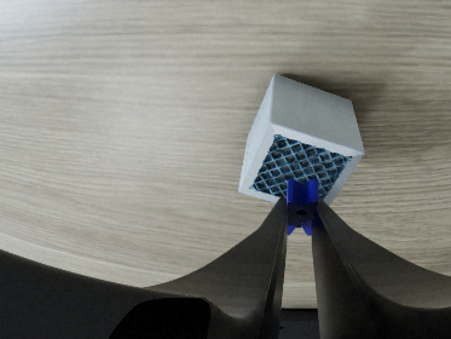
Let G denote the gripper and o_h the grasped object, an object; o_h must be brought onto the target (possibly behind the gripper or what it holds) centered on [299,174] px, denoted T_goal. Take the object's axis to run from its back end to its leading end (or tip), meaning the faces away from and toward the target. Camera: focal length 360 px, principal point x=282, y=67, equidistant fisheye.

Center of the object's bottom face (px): x=299, y=200
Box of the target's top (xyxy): [236, 120, 366, 215]
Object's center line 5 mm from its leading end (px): x=299, y=213
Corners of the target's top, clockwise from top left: x=268, y=120, x=366, y=151, x=323, y=215, x=236, y=192
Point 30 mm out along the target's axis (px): x=300, y=234
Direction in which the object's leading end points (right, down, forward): [0.03, -0.77, 0.64]
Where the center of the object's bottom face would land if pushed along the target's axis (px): x=299, y=173
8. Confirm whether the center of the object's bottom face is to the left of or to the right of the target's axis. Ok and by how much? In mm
0.0 mm
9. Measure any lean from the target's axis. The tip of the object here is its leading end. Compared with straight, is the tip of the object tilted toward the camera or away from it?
The tip is tilted 24° toward the camera.
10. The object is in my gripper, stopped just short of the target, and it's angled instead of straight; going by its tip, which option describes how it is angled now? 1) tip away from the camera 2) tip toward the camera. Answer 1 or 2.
2
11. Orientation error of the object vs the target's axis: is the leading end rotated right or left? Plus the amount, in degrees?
Right, 1 deg
